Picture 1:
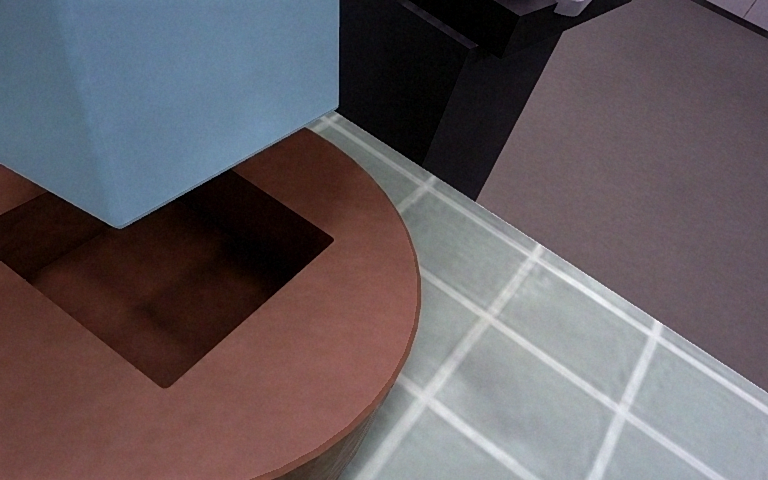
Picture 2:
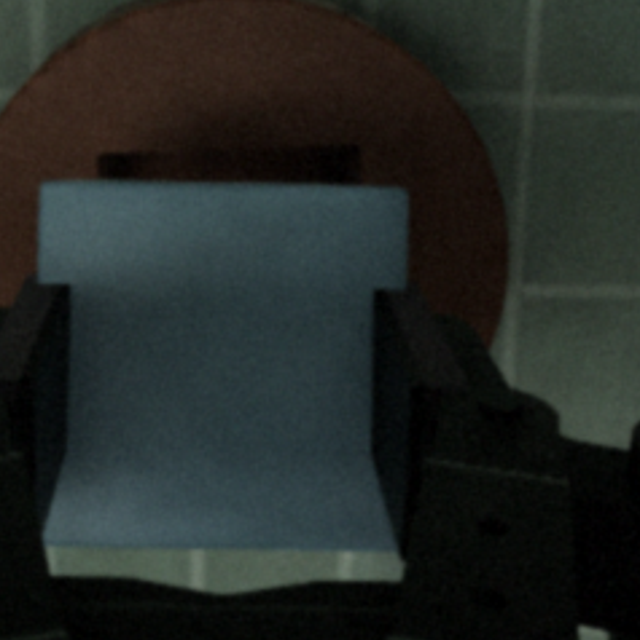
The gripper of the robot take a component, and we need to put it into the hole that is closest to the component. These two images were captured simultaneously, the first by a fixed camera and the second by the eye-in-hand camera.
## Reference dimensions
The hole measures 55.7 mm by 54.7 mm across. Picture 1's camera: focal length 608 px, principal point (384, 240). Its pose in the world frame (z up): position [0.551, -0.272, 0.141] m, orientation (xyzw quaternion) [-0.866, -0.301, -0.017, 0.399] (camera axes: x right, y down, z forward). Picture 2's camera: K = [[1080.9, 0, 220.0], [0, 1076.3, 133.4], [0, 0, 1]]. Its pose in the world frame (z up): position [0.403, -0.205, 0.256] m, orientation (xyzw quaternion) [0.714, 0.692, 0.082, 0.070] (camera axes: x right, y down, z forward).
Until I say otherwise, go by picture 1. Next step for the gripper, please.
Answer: Tilt the component's tail end 10° right and 10° to the near side, pivoting on its leading end. Roll it 3° counterclockwise, as seen from its tail end. Shift the component 4.6 mm right. Then slide it straight in.
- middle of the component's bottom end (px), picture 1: (148, 117)
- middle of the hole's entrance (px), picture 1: (169, 236)
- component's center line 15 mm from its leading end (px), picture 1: (132, 37)
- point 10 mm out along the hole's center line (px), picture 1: (170, 204)
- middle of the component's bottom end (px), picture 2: (218, 318)
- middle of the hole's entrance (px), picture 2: (232, 271)
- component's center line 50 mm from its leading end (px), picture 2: (220, 364)
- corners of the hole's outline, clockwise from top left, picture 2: (96, 153), (361, 144), (361, 384), (110, 393)
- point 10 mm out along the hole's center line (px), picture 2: (234, 288)
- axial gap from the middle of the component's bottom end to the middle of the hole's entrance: 32.7 mm
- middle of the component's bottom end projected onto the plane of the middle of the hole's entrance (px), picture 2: (215, 260)
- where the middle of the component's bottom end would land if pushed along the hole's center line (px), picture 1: (147, 237)

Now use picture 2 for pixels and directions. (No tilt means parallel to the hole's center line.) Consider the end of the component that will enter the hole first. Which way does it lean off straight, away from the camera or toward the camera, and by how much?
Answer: Away from the camera, 15°
